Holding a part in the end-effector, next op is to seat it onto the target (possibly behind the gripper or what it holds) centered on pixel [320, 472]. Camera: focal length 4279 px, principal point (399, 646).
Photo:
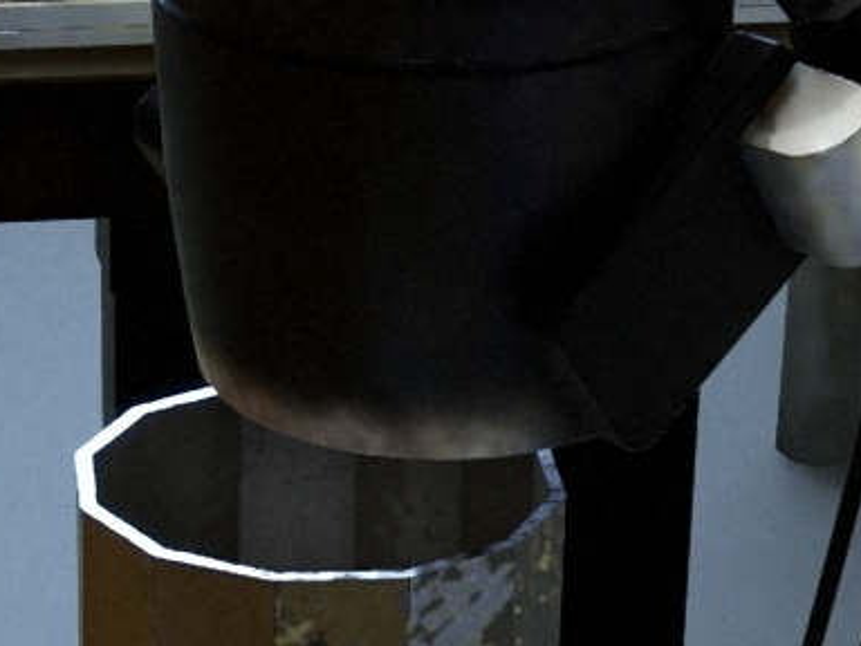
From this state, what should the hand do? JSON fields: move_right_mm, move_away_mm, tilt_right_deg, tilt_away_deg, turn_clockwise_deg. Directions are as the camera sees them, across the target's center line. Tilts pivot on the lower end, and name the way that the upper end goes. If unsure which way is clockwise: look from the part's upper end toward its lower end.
{"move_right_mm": -12.3, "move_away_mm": -13.6, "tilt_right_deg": 2, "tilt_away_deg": 2, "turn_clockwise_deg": 0}
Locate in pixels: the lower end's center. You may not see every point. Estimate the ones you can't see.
(443, 355)
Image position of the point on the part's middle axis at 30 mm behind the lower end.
(442, 85)
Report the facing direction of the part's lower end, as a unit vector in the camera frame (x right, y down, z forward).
[0.01, 0.87, 0.49]
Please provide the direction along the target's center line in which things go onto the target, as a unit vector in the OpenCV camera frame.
[-0.03, 0.89, 0.45]
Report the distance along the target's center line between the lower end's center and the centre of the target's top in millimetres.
7.6 mm
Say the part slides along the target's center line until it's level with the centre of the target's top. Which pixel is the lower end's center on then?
(441, 422)
